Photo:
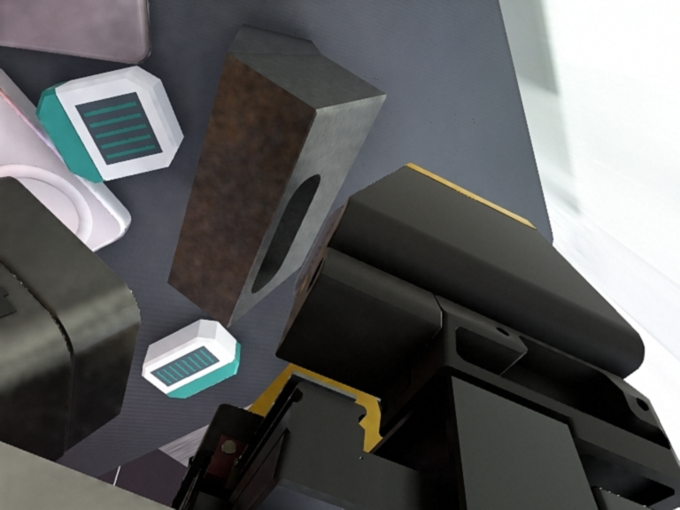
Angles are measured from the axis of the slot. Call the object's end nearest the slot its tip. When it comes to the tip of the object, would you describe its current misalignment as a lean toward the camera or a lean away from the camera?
Away
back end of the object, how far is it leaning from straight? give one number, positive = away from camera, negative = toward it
-2°
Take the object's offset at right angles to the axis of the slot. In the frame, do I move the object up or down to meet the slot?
down
